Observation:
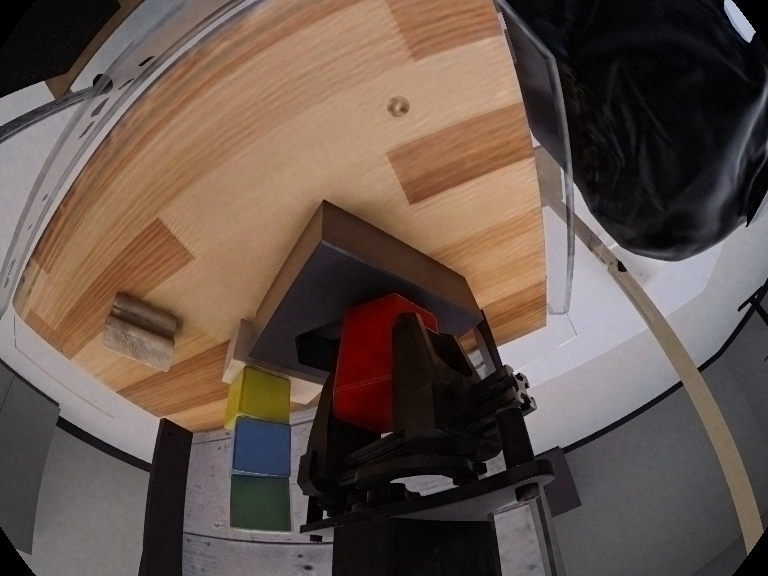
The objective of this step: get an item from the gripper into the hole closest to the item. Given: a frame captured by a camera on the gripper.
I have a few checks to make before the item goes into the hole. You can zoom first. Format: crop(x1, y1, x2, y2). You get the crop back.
crop(190, 120, 540, 470)
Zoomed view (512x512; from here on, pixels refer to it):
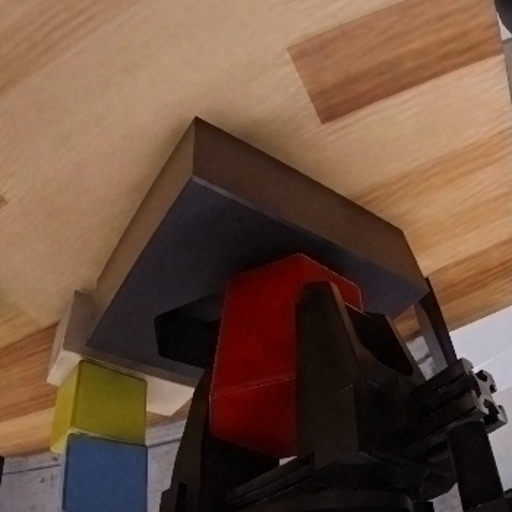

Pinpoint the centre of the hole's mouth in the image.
(213, 336)

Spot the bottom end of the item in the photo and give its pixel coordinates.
(290, 307)

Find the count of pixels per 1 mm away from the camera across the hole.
1.7

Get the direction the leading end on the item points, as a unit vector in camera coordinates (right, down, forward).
[0.01, -0.61, 0.79]

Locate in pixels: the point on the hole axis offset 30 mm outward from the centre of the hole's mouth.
(217, 415)

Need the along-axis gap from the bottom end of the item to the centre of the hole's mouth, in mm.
7 mm

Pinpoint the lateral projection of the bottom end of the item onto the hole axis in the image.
(214, 353)

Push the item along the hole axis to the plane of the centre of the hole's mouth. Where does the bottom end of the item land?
(286, 290)

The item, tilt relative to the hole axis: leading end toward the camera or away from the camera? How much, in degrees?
Away, 5°

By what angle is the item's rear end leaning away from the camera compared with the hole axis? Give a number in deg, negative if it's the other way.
-5

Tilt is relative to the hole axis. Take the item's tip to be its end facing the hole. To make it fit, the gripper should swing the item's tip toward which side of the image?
Left

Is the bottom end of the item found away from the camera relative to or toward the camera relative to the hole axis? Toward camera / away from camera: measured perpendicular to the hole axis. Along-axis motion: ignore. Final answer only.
Toward

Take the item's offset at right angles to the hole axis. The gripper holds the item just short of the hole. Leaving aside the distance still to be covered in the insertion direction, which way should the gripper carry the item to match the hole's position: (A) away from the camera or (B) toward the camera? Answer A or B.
A
